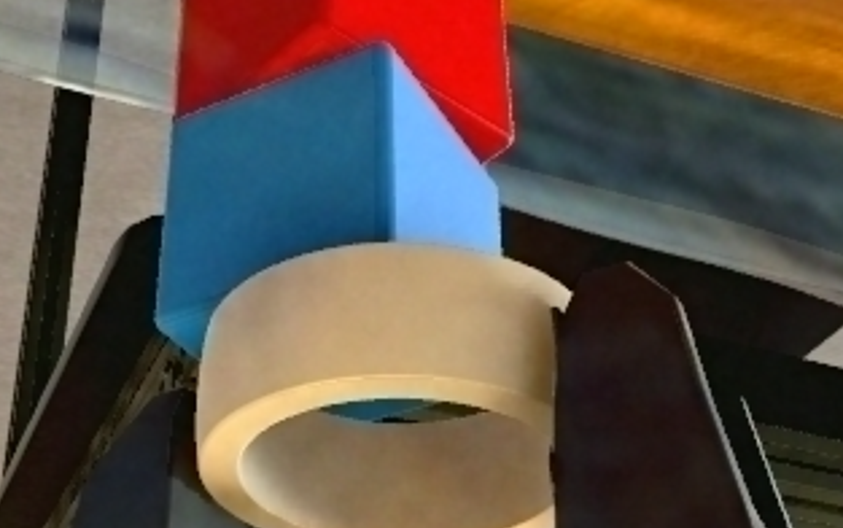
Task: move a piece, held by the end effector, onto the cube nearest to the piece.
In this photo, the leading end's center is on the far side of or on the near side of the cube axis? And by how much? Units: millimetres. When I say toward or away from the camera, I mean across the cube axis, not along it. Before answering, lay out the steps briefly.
Leading end at (402, 350), cube at (337, 359)
Gap along the axis ≈ 2.7 mm
Pushed straight on, it lands at (401, 328)
Its miss has a component of 30.0 px to the near side
Scale that way ≈ 4.86 px/mm
Offset = 30.0 / 4.86 = 6.2 mm
Answer: near side, 6.2 mm

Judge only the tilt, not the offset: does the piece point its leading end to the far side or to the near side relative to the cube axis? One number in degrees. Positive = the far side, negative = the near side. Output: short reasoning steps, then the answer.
If it were straight, the piece would be seen about 59° from end-on
It's seen about 59° from end-on
Its tail end leans 59 - 59 = 0°
Answer: 0

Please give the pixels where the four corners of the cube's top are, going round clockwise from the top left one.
(147, 329), (389, 251), (515, 387), (296, 446)

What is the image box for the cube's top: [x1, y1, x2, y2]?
[147, 251, 515, 446]

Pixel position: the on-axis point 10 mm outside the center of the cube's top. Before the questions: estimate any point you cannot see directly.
(337, 440)

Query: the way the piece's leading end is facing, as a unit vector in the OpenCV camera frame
[0.01, -0.86, 0.51]

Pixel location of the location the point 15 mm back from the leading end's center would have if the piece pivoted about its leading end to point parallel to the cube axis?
(405, 479)
